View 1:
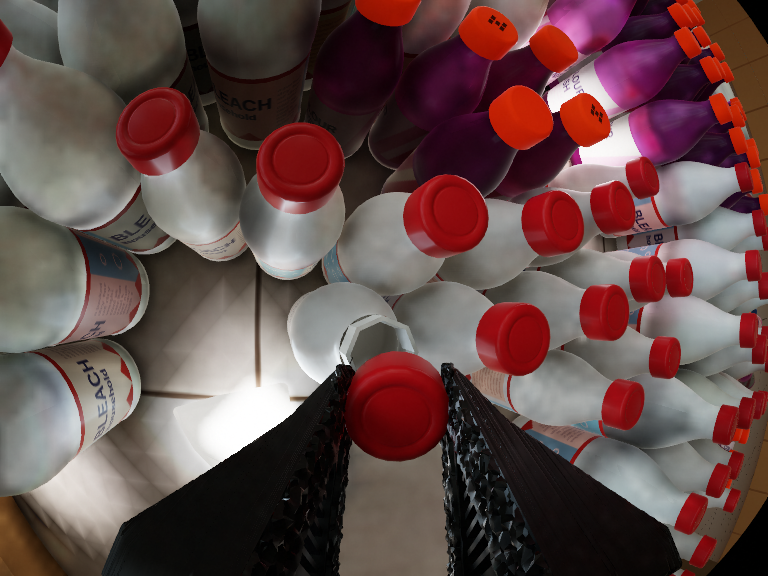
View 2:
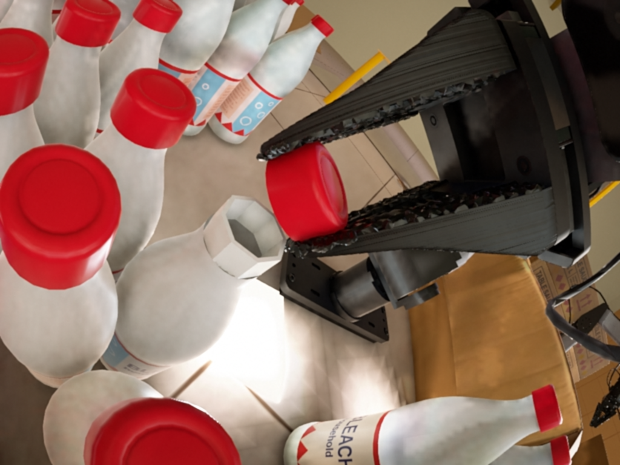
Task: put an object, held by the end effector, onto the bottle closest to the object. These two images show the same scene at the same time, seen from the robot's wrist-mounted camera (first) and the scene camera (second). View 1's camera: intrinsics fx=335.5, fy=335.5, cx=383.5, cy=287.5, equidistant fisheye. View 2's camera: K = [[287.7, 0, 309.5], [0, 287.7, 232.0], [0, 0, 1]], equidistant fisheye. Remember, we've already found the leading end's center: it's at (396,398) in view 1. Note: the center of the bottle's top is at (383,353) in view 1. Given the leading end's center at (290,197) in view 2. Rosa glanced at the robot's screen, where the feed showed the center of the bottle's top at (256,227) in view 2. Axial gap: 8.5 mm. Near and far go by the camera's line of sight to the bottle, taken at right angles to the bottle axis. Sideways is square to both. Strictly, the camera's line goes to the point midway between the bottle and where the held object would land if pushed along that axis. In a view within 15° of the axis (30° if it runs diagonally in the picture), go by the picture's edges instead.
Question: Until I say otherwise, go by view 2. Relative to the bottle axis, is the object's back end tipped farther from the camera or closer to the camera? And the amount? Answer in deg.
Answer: Farther, 5°

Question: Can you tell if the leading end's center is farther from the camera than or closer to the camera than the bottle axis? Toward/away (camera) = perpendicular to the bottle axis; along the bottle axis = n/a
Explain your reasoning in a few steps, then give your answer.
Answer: View 2: leading end at (290,197), bottle at (256,227)
View 1: leading end at (396,398), bottle at (383,353)
Let g be the gap along the axis, d the offset away from view 2's camera, and s the offset downward in view 2
s ≈ -0.1 mm
In view 2 it looks 14.4 mm out along the axis: 0.78 g + 0.62 d = 14.4
In view 1 it looks 10.5 mm across the axis (down is positive): 0.84 d + 0.54 s = 10.5
Solving: g = 8.5 mm, d = 12.6 mm
So: Farther

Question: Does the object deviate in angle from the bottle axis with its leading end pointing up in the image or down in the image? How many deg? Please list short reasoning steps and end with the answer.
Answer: Leading end at (290,197)
10 mm back along its center line: (319,188)
If it were straight, that would be at (313,178)
The difference has a component of 11.6 px down in the image
At about 3.31 px/mm, that's 11.6 / 3.31 = 3.5 mm
Its back end leans asin(3.5 / 10) = 20° that way, so its leading end points up in the image
So: Up, 20°
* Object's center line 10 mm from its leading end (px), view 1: (396,412)
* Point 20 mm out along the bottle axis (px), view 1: (406,364)
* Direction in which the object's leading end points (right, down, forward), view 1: [0.04, -0.06, 1.00]
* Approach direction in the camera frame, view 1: [-0.30, 0.05, 0.95]
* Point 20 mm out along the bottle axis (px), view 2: (302,187)
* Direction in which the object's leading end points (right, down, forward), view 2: [-0.90, 0.24, 0.36]
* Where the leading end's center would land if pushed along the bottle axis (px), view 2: (273,211)
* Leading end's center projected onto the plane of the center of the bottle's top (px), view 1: (388,391)
